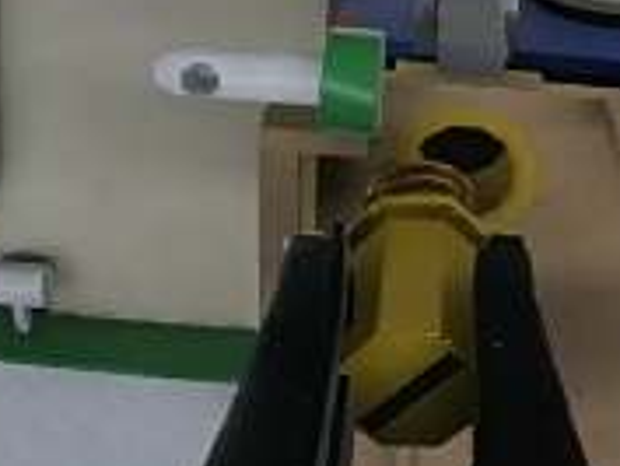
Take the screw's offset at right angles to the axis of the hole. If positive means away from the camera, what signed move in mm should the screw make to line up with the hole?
+3.9 mm
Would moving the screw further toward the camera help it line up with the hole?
No
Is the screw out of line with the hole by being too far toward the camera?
Yes
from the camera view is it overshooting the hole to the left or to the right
to the left
